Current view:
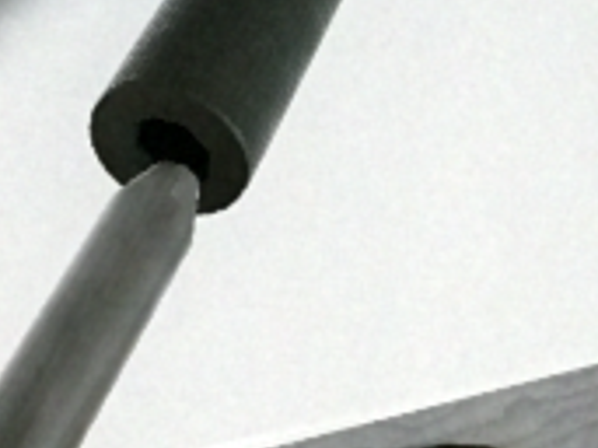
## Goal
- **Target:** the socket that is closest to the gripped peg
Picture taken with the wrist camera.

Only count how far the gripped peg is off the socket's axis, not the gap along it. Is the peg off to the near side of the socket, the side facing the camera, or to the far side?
near
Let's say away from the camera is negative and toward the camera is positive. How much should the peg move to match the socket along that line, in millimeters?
-6 mm
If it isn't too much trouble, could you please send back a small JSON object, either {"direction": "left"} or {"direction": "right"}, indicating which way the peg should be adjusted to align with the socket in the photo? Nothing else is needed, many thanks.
{"direction": "left"}
